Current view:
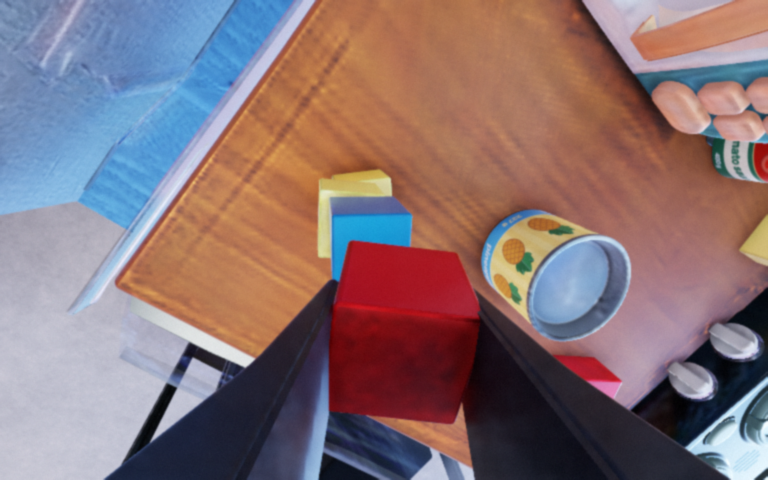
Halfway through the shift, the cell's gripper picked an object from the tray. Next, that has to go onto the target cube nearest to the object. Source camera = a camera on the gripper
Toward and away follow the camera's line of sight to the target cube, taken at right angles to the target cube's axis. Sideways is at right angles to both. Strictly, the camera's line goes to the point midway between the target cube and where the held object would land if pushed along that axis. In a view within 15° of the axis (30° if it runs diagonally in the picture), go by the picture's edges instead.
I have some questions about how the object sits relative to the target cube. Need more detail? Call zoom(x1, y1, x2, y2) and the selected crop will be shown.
zoom(220, 140, 490, 410)
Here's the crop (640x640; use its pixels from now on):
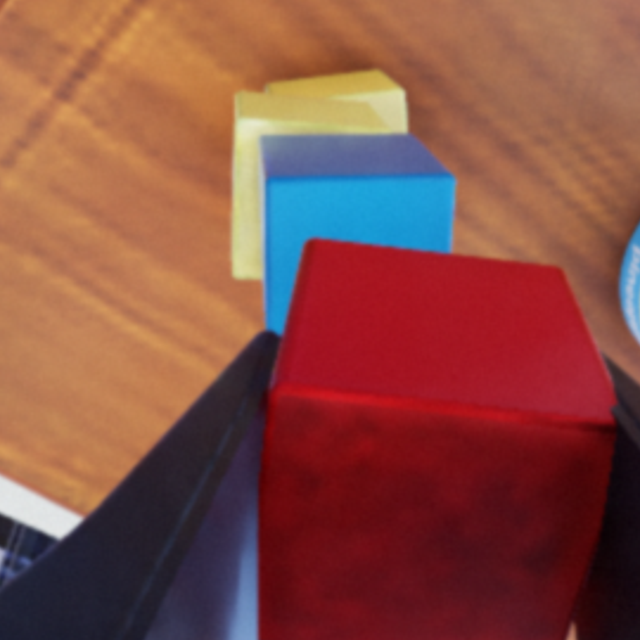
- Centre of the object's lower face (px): (416, 359)
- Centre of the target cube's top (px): (360, 267)
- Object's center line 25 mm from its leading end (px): (424, 511)
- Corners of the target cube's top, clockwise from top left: (263, 177), (457, 173), (446, 346), (268, 358)
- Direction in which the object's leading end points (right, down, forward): [0.00, -0.42, 0.91]
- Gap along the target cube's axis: 30.7 mm
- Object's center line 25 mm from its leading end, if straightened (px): (477, 491)
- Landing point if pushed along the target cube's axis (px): (372, 264)
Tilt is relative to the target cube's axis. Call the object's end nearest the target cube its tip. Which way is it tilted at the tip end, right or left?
right
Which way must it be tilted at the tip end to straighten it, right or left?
left
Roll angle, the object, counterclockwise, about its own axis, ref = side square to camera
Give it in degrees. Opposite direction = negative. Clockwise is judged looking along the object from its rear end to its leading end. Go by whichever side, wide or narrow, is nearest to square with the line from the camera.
-12
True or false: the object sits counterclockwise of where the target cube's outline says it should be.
False.
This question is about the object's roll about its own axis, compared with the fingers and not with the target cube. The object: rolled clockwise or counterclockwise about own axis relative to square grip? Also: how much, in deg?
Clockwise, 6°
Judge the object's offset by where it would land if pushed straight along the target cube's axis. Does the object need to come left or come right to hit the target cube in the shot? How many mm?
Left, 1.8 mm
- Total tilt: 12°
